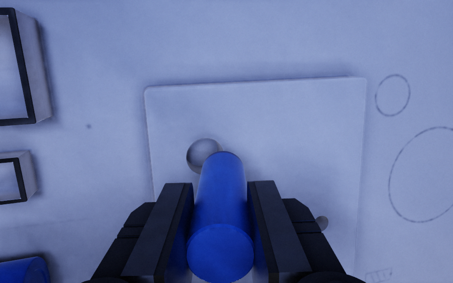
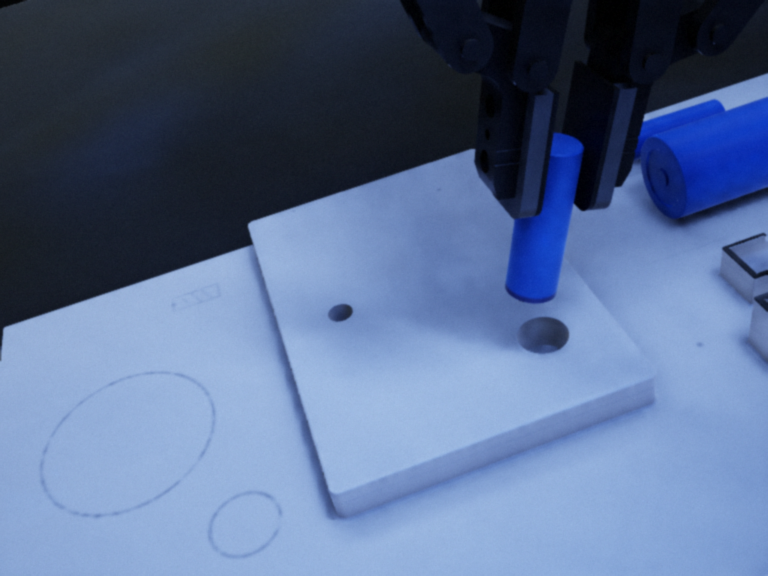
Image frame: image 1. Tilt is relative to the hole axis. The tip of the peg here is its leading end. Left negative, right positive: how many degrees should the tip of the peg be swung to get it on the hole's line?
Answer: -14°
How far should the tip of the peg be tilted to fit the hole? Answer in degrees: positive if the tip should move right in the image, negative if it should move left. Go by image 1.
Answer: -14°
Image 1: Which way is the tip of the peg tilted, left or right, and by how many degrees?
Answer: Right, 14 degrees
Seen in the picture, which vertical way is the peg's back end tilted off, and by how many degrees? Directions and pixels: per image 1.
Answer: Down, 4°
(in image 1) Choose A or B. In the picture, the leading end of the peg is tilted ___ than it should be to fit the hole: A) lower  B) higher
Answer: B
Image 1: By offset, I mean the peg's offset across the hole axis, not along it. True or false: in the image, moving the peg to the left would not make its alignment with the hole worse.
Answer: True
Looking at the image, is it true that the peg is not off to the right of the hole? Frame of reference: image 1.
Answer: No
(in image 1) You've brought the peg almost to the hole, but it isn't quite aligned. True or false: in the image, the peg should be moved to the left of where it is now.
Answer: True
